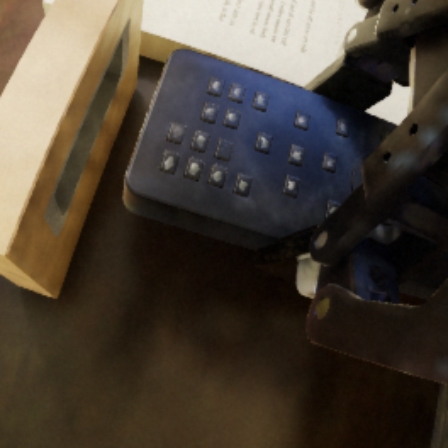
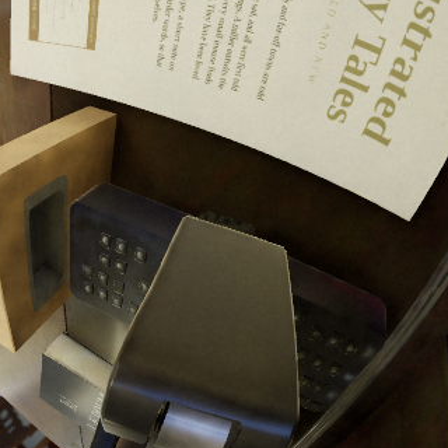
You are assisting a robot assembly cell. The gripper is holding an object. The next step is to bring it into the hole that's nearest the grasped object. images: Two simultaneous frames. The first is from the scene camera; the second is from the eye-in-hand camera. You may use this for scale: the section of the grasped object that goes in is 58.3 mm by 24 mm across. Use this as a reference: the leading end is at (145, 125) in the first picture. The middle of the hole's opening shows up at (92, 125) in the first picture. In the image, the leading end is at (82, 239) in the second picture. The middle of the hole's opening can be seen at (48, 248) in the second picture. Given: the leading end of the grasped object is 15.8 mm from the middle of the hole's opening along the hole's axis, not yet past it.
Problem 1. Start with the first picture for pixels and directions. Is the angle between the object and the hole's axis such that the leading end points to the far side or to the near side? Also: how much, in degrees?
near side, 1°

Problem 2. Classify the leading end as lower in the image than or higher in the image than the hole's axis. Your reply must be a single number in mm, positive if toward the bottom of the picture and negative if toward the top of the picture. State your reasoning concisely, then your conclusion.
Leading end at (145, 125), hole at (92, 125)
Gap along the axis ≈ 15.8 mm
Pushed straight in, it lands at (102, 111)
Its miss has a component of 16.1 px toward the top of the picture
Scale that way ≈ 2.97 px/mm
Offset = 16.1 / 2.97 = 5.4 mm
Final answer: -5.4

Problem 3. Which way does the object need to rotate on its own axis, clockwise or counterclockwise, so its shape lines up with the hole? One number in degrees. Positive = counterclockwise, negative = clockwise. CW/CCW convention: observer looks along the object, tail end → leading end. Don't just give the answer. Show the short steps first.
Across its leading end, its midline runs from (120, 195) to (167, 64)
Matched to the hole, that would run from (120, 196) to (167, 64)
So it's rolled about 1° clockwise
Final answer: 1

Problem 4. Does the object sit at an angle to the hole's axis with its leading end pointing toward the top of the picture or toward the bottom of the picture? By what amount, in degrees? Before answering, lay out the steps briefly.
Leading end at (145, 125)
50 mm back along its center line: (282, 169)
If it were straight, that would be at (282, 169)
The difference has a component of 0.1 px toward the top of the picture
At about 2.85 px/mm, that's 0.1 / 2.85 = 0.0 mm
Its tail end leans asin(0.0 / 50) = 0° that way
Final answer: 0°

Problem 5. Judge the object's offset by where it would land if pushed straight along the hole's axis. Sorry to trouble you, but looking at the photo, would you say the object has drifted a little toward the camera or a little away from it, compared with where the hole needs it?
away

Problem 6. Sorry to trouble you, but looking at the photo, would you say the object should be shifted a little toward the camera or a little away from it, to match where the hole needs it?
toward

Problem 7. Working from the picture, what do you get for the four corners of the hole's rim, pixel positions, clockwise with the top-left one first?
(123, 34), (121, 74), (63, 219), (53, 194)

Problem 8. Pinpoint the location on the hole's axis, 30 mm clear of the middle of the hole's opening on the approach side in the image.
(179, 152)

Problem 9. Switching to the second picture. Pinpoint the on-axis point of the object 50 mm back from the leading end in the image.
(178, 283)

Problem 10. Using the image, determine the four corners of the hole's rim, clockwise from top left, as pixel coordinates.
(27, 211), (64, 186), (64, 276), (36, 303)

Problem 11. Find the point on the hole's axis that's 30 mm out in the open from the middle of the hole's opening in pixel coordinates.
(98, 274)

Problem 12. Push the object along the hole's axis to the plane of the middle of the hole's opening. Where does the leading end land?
(56, 227)
